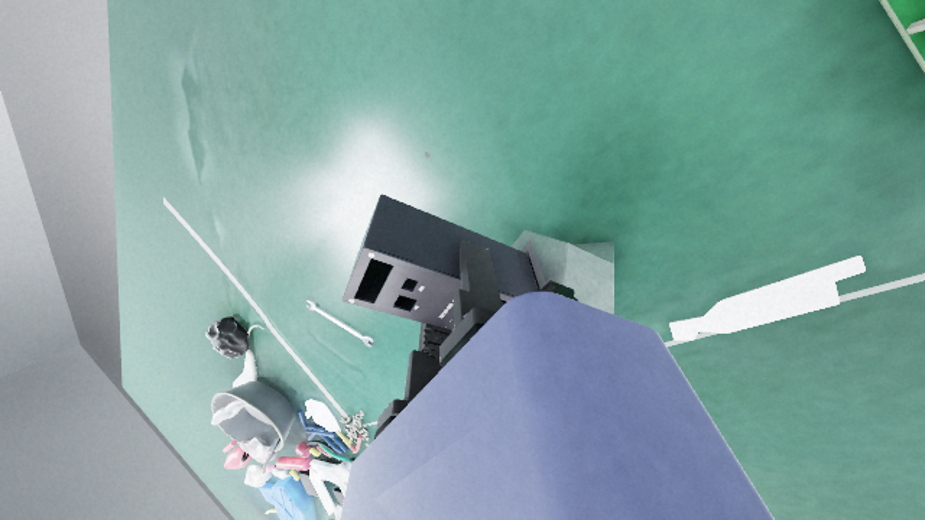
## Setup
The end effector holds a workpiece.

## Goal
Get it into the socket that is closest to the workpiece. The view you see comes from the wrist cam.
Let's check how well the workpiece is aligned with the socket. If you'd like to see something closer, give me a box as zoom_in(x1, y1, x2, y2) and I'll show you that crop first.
zoom_in(280, 150, 570, 440)
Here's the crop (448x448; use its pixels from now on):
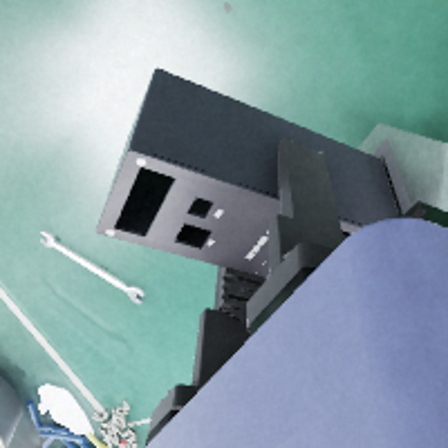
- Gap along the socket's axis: 0.4 mm
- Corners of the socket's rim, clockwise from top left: (382,153), (411,239), (343,301), (328,215)
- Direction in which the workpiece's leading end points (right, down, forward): [0.88, 0.32, 0.35]
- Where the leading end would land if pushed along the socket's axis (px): (365,228)
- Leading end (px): (365,228)
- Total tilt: 0.3 degrees
